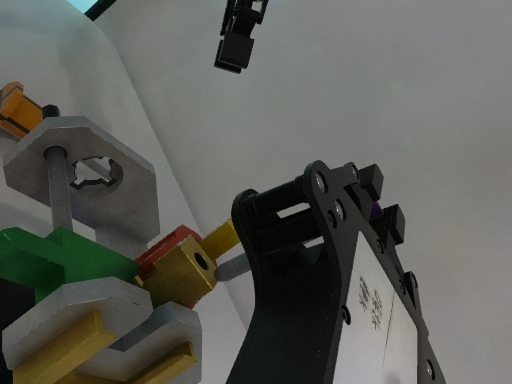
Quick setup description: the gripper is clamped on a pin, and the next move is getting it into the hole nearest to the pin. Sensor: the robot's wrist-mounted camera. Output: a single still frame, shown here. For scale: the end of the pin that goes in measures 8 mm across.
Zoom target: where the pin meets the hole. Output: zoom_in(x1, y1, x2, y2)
zoom_in(170, 220, 270, 320)
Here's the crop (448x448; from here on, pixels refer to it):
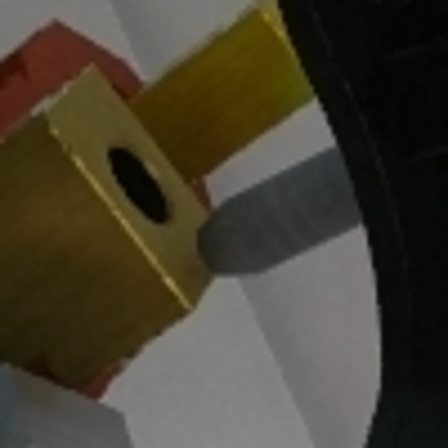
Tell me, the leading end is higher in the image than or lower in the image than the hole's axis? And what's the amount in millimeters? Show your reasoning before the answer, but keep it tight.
Leading end at (207, 253), hole at (141, 183)
Gap along the axis ≈ 1.9 mm
Pushed straight in, it lands at (192, 263)
Its miss has a component of 95.3 px down in the image
Scale that way ≈ 10.22 px/mm
Offset = 95.3 / 10.22 = 9.3 mm
Answer: Lower, 9.3 mm
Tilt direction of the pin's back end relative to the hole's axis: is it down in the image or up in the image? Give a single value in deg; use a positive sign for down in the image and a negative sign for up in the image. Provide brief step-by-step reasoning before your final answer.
Leading end at (207, 253)
10 mm back along its center line: (295, 210)
If it were straight, that would be at (287, 197)
The difference has a component of 15.7 px down in the image
At about 10.4 px/mm, that's 15.7 / 10.4 = 1.5 mm
Its back end leans asin(1.5 / 10) = 9° that way, so its leading end points up in the image
Answer: +9
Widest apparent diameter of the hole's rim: 89 px
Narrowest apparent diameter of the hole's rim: 34 px
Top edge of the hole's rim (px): (115, 146)
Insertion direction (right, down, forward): [-0.79, 0.58, 0.21]
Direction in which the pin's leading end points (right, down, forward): [-0.86, 0.45, 0.23]
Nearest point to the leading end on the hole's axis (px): (156, 173)
